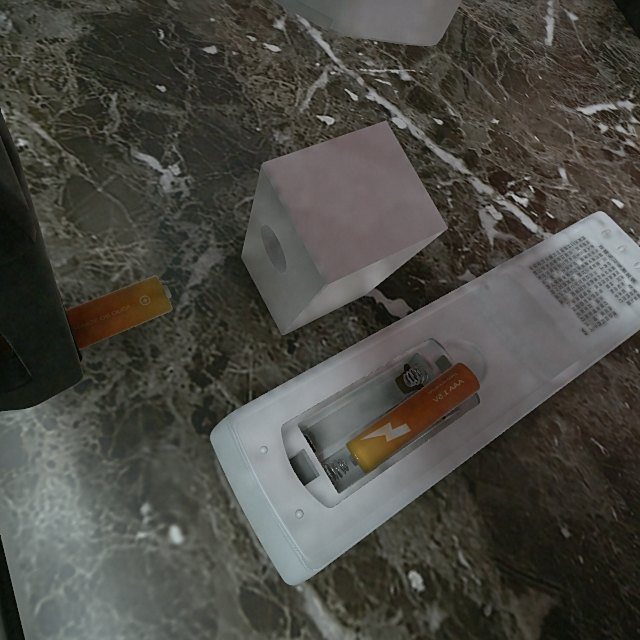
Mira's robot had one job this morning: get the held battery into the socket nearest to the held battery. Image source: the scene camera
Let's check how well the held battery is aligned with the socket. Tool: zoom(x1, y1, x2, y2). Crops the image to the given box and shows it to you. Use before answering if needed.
zoom(0, 130, 340, 470)
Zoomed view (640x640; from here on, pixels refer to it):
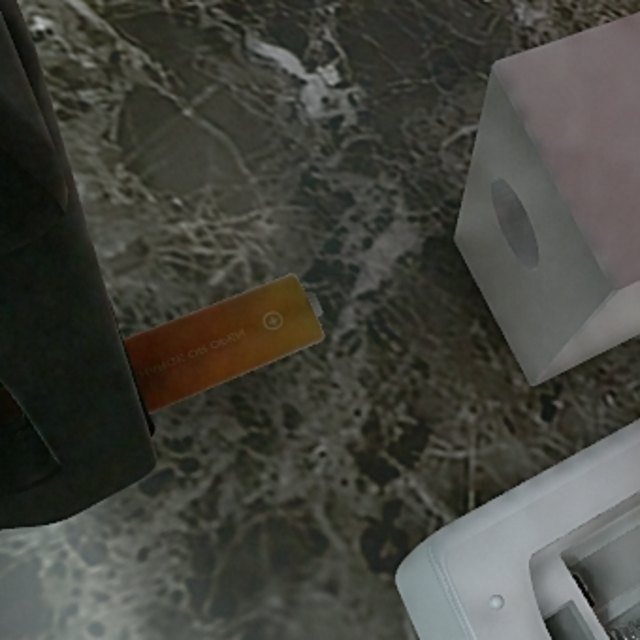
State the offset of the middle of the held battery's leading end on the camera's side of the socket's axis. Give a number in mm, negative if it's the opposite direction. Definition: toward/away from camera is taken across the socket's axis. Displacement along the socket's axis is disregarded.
-3.0
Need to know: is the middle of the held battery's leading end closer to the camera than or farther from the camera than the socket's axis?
farther
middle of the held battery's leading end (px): (318, 302)
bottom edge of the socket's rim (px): (534, 270)
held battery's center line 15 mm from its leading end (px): (210, 346)
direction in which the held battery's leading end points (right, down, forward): [0.85, -0.41, 0.32]
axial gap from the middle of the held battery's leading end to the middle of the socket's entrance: 30.0 mm
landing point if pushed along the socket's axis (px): (507, 223)
